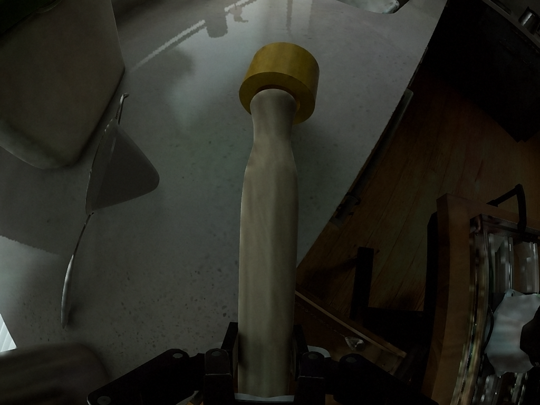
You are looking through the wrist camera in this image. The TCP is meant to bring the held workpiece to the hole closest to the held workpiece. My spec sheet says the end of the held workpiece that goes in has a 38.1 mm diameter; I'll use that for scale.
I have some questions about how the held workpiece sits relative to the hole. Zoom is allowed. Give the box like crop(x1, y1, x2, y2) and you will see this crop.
crop(120, 60, 390, 330)
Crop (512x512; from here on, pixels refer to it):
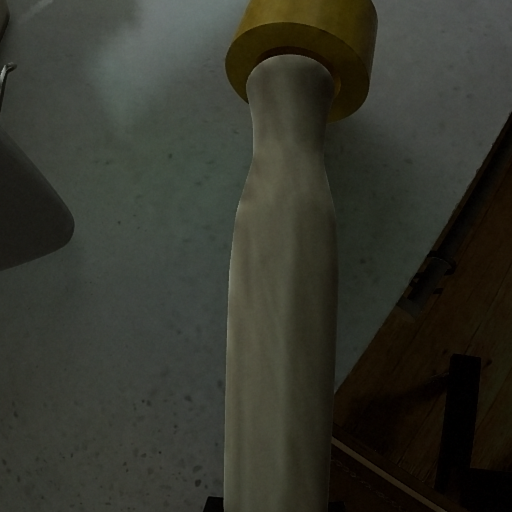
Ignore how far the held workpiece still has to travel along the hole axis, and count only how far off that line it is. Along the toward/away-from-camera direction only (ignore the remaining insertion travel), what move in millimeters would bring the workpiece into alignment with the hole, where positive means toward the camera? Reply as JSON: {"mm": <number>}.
{"mm": -13.6}
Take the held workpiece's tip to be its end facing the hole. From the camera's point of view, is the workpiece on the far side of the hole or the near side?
The near side
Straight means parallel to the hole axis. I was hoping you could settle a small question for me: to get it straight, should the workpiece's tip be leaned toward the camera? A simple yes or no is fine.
No
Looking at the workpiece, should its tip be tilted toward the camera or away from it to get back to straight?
away
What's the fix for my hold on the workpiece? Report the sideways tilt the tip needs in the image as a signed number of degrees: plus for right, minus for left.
10°
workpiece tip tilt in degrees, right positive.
-10
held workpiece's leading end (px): [291, 78]
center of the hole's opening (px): [295, 79]
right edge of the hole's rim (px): [339, 92]
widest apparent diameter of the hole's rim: 90 px
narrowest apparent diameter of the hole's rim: 61 px
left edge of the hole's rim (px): [251, 68]
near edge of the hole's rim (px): [304, 48]
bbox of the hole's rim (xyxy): [251, 46, 340, 109]
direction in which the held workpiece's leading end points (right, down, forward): [0.03, -0.96, 0.28]
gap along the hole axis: 12.9 mm
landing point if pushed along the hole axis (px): [296, 59]
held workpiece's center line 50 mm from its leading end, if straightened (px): [264, 170]
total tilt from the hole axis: 11°
